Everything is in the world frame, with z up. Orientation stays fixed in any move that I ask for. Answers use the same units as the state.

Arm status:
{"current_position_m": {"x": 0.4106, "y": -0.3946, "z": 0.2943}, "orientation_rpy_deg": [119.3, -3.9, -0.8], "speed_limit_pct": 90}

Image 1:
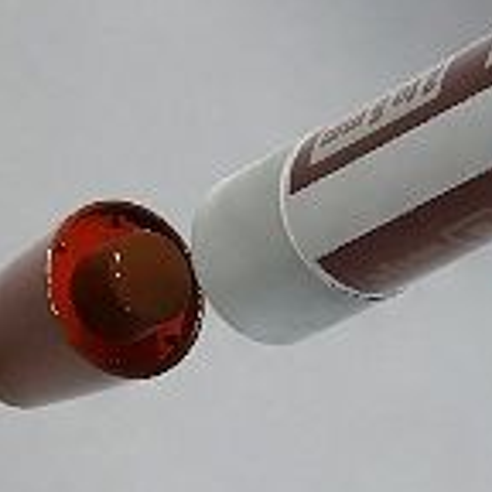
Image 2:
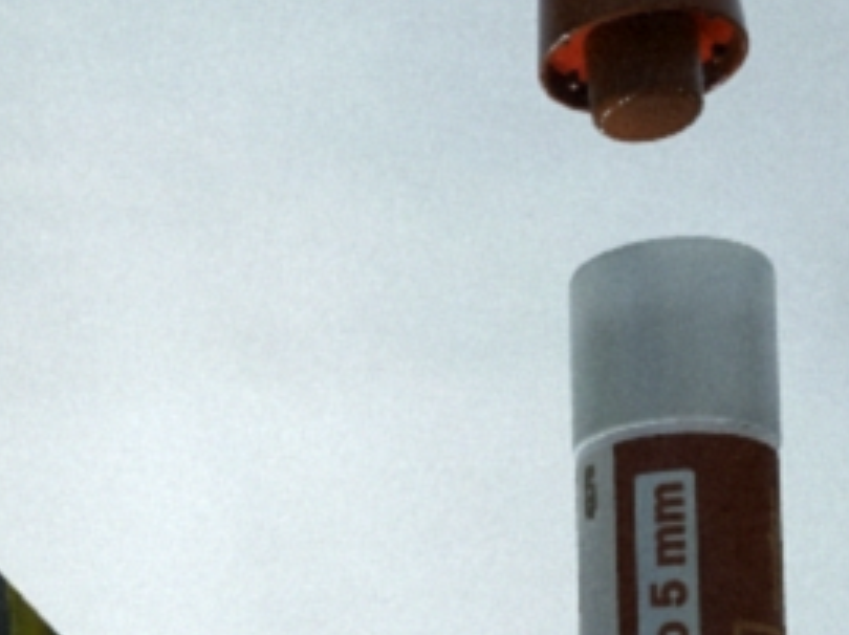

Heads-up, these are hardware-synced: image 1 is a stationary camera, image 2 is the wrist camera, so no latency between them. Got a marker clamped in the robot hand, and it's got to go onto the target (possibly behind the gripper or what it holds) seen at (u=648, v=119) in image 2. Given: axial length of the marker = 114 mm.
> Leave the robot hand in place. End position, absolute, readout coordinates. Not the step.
{"x": 0.4106, "y": -0.3946, "z": 0.2943}
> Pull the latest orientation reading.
[119.3, -3.9, -0.8]
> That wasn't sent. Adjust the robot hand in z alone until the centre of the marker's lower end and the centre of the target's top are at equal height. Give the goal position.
{"x": 0.4106, "y": -0.3946, "z": 0.2776}
